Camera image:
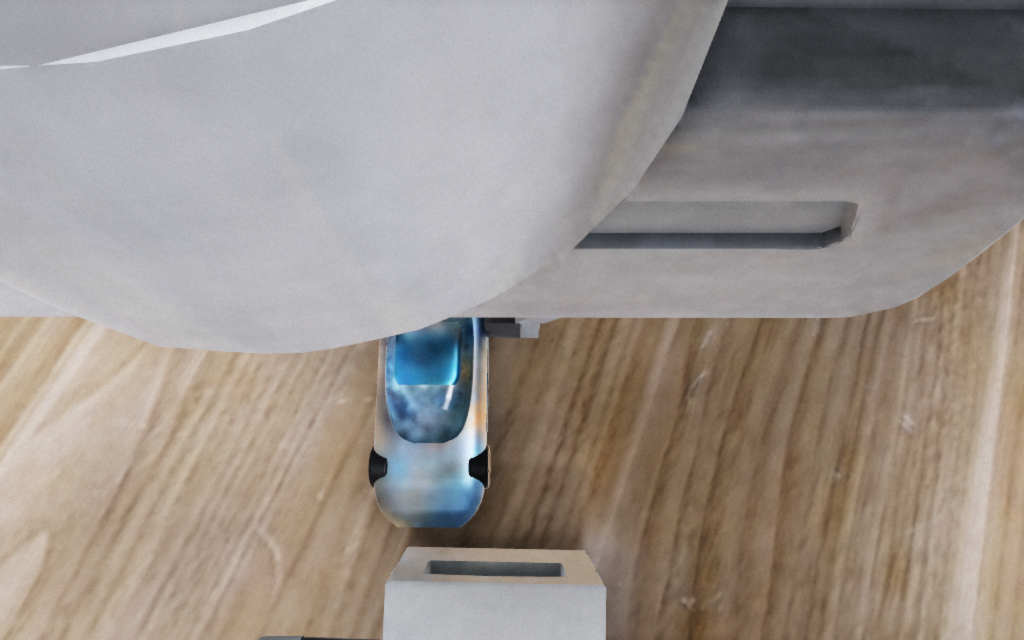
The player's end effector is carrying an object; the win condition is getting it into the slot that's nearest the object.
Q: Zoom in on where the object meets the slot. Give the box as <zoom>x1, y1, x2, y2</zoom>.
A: <zoom>80, 140, 580, 640</zoom>
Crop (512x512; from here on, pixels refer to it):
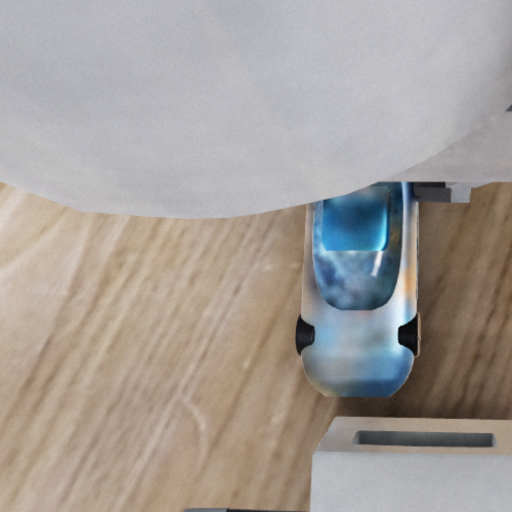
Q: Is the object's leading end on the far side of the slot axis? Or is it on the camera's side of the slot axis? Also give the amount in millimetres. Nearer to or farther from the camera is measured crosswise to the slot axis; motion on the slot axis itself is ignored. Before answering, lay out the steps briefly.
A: Leading end at [357, 396], slot at [425, 438]
Gap along the axis ≈ 5.8 mm
Pushed straight in, it lands at [356, 420]
Its miss has a component of 18.1 px away from the camera
Scale that way ≈ 1.0 px/mm
Offset = 18.1 / 1.0 = 18.1 mm
Answer: far side, 18.1 mm
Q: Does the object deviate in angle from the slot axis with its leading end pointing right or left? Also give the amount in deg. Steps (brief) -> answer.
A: Leading end at [357, 396]
50 mm back along its center line: [363, 206]
If it were straight, that would be at [364, 202]
The difference has a component of 2.2 px left
At about 3.72 px/mm, that's 2.2 / 3.72 = 0.6 mm
Its back end leans asin(0.6 / 50) = 1° that way, so its leading end points right
Answer: right, 1°
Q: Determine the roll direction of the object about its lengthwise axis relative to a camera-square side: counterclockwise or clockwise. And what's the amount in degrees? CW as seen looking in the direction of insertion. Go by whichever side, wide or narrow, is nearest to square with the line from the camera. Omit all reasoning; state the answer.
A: clockwise, 9°
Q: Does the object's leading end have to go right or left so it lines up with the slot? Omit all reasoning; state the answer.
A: right
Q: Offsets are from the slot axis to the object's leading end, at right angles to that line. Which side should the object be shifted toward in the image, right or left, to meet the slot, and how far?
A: Right, 16.8 mm
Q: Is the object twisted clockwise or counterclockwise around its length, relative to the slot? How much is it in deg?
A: clockwise, 3°
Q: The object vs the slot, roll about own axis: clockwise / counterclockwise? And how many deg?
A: clockwise, 3°
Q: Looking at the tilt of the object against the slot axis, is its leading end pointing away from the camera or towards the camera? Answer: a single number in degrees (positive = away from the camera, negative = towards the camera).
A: -7
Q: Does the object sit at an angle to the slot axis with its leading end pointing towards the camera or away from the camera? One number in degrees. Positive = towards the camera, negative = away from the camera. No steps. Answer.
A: +7
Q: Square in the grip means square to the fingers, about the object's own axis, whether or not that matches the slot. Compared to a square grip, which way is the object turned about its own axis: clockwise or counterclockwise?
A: clockwise
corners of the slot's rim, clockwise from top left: [356, 430], [493, 433], [499, 448], [350, 445]
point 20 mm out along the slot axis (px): [427, 350]
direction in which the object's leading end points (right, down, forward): [0.00, 0.97, -0.24]
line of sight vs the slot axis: 76°
